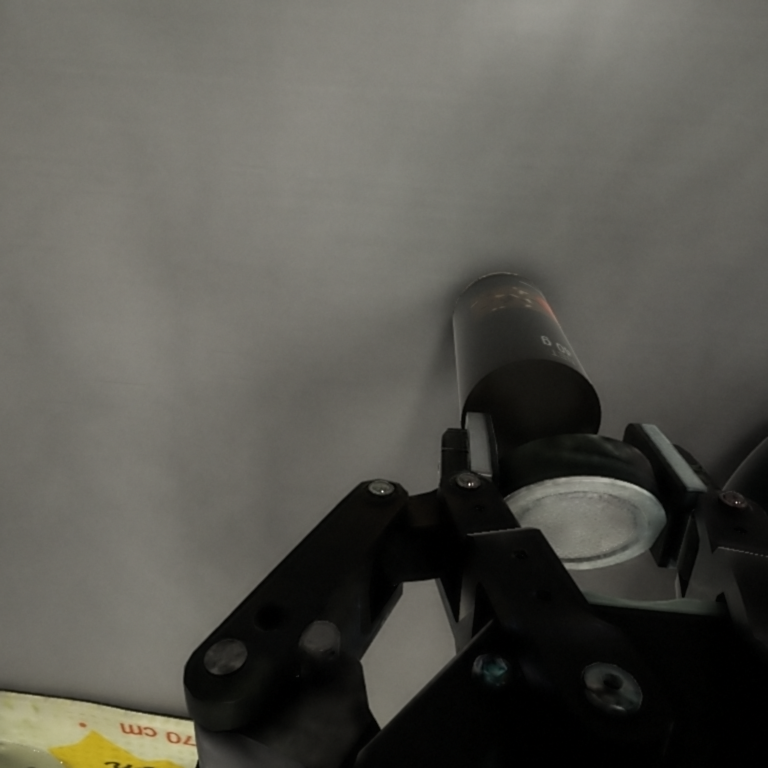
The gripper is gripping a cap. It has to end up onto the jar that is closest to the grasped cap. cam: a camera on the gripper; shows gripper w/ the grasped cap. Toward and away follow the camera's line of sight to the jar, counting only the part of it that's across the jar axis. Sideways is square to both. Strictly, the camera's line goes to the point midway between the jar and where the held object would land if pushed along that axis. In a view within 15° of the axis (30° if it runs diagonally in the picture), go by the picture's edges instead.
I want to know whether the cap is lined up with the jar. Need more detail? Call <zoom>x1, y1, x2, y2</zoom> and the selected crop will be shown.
<zoom>430, 340, 730, 640</zoom>
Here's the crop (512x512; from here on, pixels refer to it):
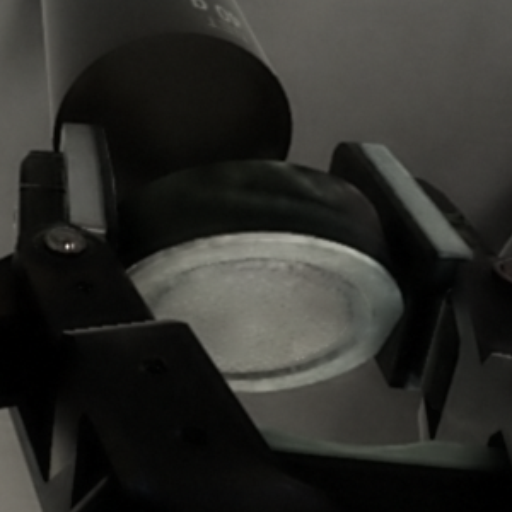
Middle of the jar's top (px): [170, 139]
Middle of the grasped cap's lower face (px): [234, 247]
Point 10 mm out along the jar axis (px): [180, 170]
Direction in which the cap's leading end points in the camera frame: [0.08, -0.71, 0.70]
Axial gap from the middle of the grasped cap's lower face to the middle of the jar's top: 25.9 mm
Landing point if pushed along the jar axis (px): [203, 156]
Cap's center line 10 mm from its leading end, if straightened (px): [248, 290]
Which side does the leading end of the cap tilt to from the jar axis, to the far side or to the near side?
Near side
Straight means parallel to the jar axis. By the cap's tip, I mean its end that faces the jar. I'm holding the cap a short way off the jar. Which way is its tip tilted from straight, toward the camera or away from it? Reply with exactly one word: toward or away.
toward
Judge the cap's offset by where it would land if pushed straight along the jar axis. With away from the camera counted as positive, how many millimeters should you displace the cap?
-5.1 mm
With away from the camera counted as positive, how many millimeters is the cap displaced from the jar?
5.1 mm
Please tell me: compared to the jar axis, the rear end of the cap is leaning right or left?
Left
